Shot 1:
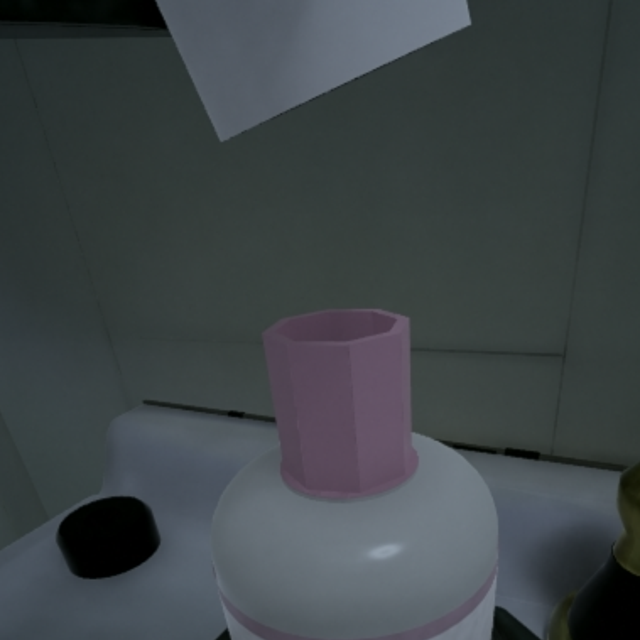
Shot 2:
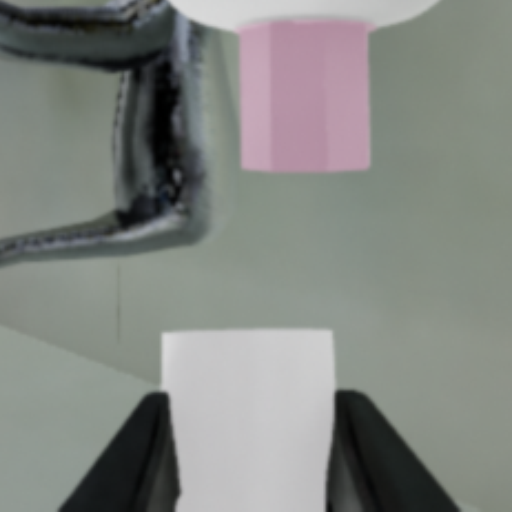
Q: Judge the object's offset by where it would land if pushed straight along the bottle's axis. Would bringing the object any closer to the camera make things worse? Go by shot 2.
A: Yes

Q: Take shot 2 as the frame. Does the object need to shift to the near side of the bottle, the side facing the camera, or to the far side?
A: far

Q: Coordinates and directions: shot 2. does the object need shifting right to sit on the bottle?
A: yes

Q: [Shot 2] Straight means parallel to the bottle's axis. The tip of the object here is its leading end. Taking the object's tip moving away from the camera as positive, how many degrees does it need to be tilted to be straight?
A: -18°
